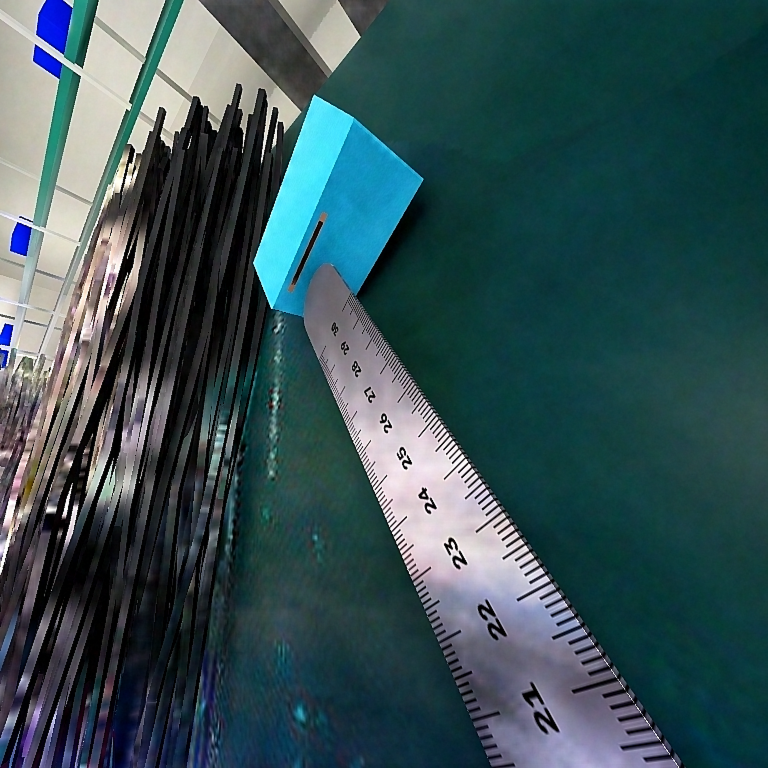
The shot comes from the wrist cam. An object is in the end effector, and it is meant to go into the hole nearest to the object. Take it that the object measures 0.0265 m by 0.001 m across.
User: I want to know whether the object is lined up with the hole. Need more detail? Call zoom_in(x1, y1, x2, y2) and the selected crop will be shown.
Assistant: zoom_in(160, 130, 520, 490)
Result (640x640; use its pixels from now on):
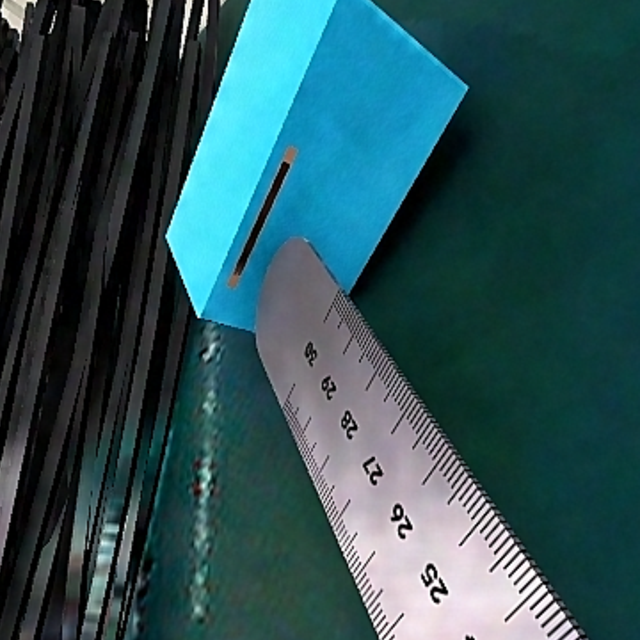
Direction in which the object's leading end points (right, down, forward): [-0.40, -0.67, 0.62]
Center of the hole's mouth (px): (260,222)
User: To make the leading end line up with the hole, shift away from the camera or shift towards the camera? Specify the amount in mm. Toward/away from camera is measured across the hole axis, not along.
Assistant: Towards, 6 mm
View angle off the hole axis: 30°
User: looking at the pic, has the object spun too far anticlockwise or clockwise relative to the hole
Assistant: anticlockwise
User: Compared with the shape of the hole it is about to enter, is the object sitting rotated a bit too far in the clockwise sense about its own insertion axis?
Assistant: No
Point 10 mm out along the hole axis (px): (274,245)
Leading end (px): (267,273)
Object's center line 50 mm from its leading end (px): (345,417)
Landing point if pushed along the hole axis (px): (257,254)
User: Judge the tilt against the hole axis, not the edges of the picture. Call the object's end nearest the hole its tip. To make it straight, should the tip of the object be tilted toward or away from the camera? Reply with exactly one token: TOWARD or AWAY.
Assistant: TOWARD
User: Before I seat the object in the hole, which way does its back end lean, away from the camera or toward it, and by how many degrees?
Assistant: Toward the camera, by 5 degrees.
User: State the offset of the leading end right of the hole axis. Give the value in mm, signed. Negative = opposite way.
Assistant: -4
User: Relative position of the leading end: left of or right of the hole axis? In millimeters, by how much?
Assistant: Left, 4 mm
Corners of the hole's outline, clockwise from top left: (283,160), (290,164), (239,277), (232,274)
